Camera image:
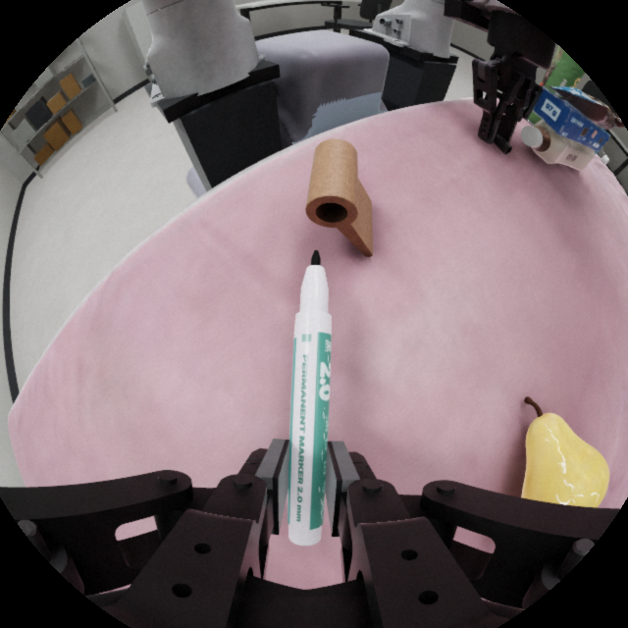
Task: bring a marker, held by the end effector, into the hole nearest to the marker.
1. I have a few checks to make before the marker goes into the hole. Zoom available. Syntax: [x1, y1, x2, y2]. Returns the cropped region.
[200, 150, 410, 360]
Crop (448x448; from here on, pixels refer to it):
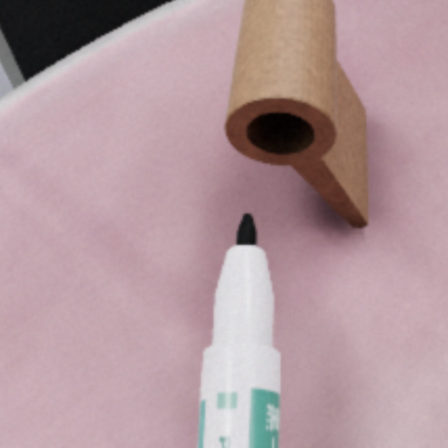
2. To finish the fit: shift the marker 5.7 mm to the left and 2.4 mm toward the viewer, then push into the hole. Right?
No. That move goes the wrong way. Swing the marker's rear end 3 deg to the left, pivoting on its leading end. Move the marker 5.7 mm to the right and 2.4 mm toward the viewer. Then slide it straight in.
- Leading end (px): (247, 215)
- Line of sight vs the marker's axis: 60 deg
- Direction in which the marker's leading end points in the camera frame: [0.04, -0.96, 0.26]
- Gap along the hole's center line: 21.8 mm
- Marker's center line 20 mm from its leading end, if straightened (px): (238, 300)
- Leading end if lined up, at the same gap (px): (274, 212)
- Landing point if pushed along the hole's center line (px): (255, 138)
